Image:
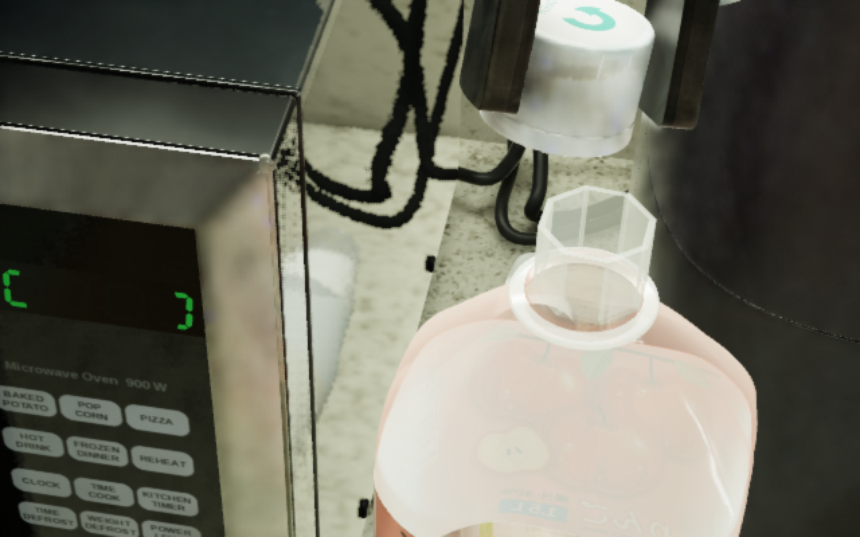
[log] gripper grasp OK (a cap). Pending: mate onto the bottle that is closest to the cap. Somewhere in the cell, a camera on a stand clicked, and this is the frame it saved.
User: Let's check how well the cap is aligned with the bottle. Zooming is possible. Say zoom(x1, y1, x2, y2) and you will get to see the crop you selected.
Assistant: zoom(380, 0, 830, 450)
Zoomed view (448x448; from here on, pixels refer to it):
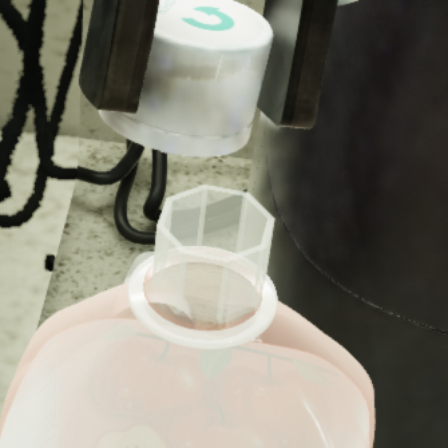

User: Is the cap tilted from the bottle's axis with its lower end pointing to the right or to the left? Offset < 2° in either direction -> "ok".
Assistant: left

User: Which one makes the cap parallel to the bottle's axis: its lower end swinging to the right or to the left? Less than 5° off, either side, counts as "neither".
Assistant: right

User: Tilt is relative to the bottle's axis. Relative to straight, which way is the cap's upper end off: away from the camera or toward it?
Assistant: Its upper end is off away from the camera.
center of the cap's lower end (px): x=173, y=121
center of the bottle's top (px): x=216, y=222
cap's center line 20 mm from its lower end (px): x=195, y=30
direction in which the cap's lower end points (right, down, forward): [-0.17, 0.84, 0.52]
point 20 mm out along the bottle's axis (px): x=225, y=147
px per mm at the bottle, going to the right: 4.8
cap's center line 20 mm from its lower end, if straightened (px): x=181, y=38
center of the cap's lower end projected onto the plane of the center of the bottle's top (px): x=164, y=220
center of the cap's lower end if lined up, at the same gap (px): x=228, y=123
